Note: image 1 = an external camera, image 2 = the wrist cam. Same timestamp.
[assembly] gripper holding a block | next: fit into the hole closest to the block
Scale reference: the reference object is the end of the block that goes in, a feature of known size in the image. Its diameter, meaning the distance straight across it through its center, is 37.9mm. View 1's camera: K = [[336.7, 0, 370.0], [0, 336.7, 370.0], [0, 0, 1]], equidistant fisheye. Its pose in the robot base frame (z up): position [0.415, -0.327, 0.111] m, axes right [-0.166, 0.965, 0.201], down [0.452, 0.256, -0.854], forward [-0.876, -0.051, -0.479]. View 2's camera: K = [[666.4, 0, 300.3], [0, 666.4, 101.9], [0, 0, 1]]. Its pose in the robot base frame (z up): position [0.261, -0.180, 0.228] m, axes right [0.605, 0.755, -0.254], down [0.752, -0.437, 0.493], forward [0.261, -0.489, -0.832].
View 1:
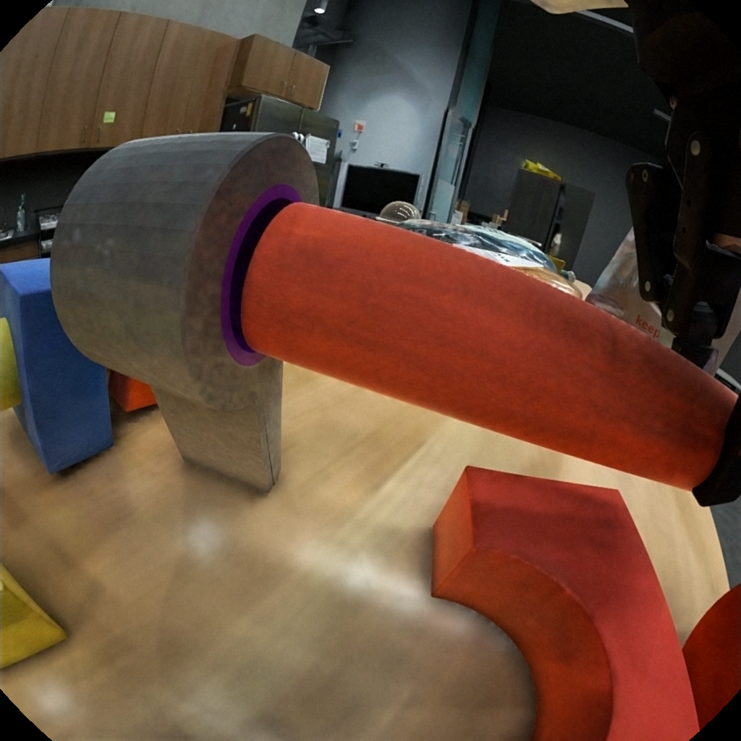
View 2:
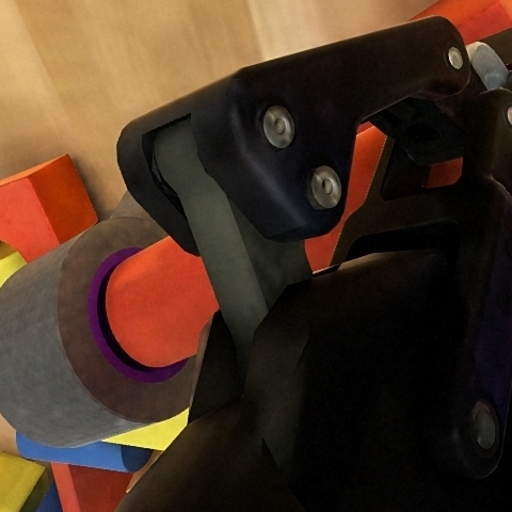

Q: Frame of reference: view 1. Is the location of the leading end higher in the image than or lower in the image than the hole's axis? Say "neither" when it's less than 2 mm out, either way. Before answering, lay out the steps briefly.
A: Leading end at (280, 277), hole at (271, 276)
Gap along the axis ≈ 2.3 mm
Pushed straight in, it lands at (272, 275)
Its miss has a component of 0.7 px up in the image
Scale that way ≈ 4.1 px/mm
Offset = 0.7 / 4.1 = 0.2 mm
=> neither
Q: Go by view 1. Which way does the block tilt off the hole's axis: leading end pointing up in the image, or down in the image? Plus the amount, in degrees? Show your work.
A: Leading end at (280, 277)
50 mm back along its center line: (481, 342)
If it were straight, that would be at (486, 329)
The difference has a component of 14.1 px down in the image
At about 4.29 px/mm, that's 14.1 / 4.29 = 3.3 mm
Its back end leans asin(3.3 / 50) = 4° that way, so its leading end points up in the image
=> 4 degrees up
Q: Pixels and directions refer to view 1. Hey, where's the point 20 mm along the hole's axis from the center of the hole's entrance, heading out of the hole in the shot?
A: (350, 293)
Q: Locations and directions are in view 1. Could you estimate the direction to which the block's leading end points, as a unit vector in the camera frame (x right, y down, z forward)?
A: [-0.95, -0.32, 0.04]
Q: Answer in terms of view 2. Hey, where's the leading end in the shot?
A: (149, 310)
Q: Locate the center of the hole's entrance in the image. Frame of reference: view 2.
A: (146, 312)
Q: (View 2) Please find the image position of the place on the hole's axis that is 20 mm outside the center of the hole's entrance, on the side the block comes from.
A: (185, 294)
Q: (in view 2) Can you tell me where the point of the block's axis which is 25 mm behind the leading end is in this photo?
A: (203, 285)
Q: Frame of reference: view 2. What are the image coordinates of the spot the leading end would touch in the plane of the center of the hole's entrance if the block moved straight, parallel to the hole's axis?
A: (145, 312)
